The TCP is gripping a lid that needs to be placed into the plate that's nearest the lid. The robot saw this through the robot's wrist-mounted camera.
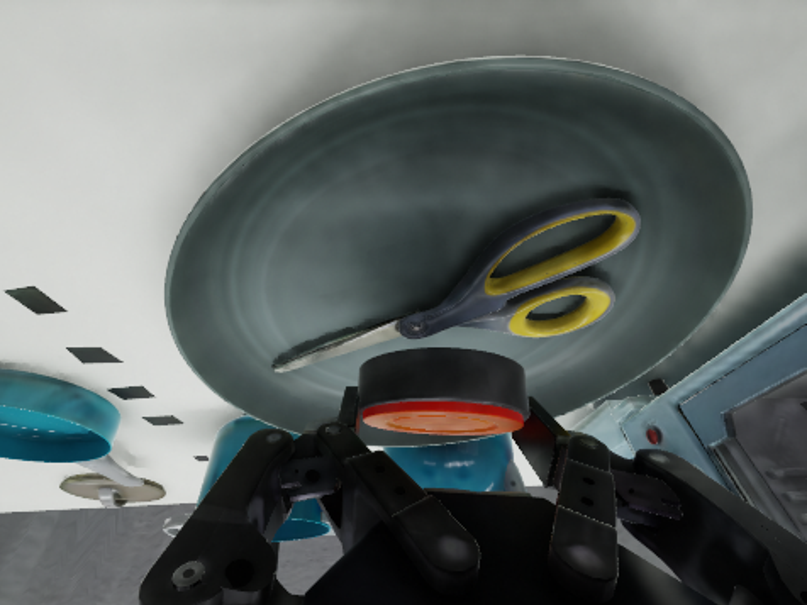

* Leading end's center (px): (439, 373)
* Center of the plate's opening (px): (438, 357)
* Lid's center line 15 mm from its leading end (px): (439, 406)
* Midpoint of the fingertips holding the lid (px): (433, 404)
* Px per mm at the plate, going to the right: 2.0
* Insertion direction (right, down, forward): [-0.04, -0.78, 0.63]
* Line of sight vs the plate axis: 57.4°
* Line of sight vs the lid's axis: 74.4°
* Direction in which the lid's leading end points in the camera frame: [0.06, -0.92, 0.39]
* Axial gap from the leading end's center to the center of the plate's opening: 15.4 mm
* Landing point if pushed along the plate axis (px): (433, 346)
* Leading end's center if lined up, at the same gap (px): (443, 384)

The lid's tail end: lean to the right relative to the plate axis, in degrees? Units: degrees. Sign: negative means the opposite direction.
-9.4

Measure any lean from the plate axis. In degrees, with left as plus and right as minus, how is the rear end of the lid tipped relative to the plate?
+9.4°

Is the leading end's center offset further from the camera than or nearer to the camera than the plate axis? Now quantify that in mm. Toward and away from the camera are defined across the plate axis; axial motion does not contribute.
Nearer, 10.7 mm

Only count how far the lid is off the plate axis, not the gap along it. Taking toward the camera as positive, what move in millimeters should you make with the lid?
-10.7 mm

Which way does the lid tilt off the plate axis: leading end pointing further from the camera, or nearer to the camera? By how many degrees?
Nearer, 14.3°

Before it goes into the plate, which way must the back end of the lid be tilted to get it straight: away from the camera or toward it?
The back end must be tilted 14.3° toward the camera.
